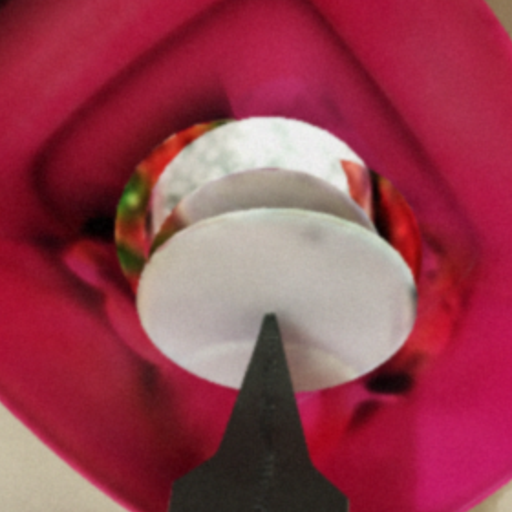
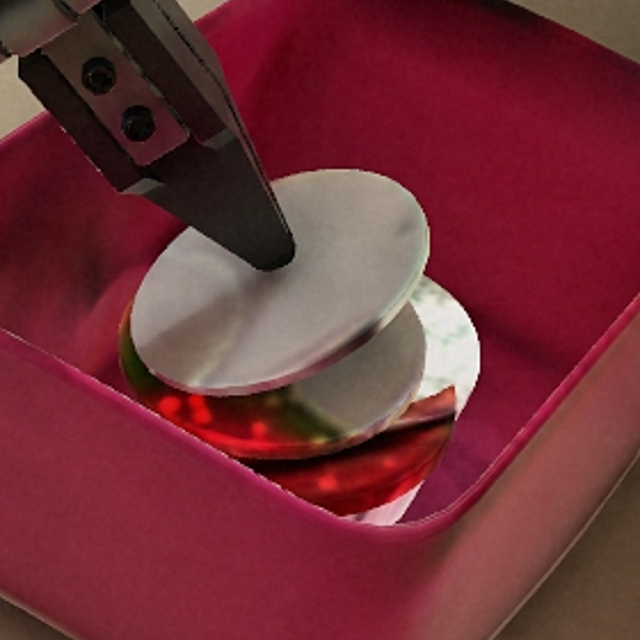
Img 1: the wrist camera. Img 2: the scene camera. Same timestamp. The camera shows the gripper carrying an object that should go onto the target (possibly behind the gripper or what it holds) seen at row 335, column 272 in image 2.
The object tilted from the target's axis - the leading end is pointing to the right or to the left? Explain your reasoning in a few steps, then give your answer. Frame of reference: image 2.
Leading end at (280, 281)
10 mm back along its center line: (258, 236)
If it were straight, that would be at (283, 234)
The difference has a component of 24.7 px to the left
At about 6.09 px/mm, that's 24.7 / 6.09 = 4.1 mm
Its rear end leans asin(4.1 / 10) = 24° that way, so its leading end points to the right
Answer: right
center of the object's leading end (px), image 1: (276, 314)
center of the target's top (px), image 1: (268, 291)
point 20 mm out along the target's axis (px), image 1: (279, 338)
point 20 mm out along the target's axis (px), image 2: (277, 243)
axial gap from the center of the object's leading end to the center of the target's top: 12.2 mm
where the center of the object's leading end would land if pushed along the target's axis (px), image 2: (277, 336)
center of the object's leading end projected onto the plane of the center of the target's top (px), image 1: (270, 288)
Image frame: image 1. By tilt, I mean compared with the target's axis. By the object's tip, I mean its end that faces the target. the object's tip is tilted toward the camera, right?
yes
